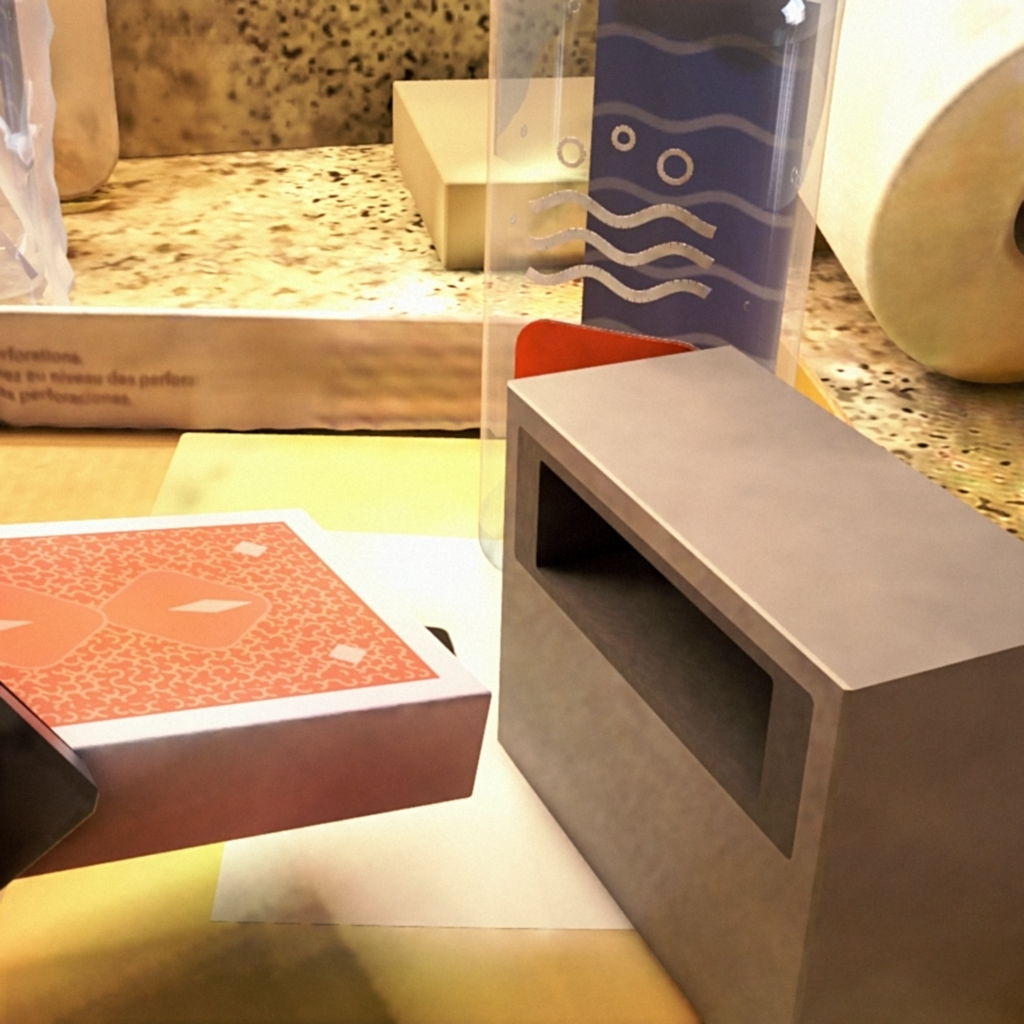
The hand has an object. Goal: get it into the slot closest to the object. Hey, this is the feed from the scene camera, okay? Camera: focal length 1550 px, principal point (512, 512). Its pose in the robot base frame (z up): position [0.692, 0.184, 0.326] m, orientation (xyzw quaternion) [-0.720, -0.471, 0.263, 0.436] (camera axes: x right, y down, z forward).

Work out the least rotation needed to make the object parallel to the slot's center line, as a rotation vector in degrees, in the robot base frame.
[11, 0, -6]

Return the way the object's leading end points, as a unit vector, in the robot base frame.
[-0.10, 0.98, -0.18]

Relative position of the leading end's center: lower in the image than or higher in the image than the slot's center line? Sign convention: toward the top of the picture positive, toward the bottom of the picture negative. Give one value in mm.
5.0

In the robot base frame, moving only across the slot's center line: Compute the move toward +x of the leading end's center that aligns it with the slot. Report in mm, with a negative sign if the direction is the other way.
28.5

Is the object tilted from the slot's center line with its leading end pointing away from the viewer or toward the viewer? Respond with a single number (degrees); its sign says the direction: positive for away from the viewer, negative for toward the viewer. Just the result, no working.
11

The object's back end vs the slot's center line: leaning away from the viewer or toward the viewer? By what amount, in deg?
toward, 11°

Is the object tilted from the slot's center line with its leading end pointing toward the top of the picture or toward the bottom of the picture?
down

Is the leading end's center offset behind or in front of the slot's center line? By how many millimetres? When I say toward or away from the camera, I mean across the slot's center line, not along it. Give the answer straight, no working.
behind, 31.5 mm

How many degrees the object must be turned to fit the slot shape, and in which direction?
2° clockwise

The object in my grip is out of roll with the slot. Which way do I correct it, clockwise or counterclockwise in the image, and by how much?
Clockwise, by 2°.
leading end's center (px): (381, 639)
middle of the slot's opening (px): (638, 615)
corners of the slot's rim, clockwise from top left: (539, 456), (774, 679), (757, 809), (535, 566)
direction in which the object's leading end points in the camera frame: [0.84, -0.06, 0.54]
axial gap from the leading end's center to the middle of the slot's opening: 29.7 mm
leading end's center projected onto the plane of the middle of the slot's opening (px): (549, 602)
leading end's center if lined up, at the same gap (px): (451, 658)
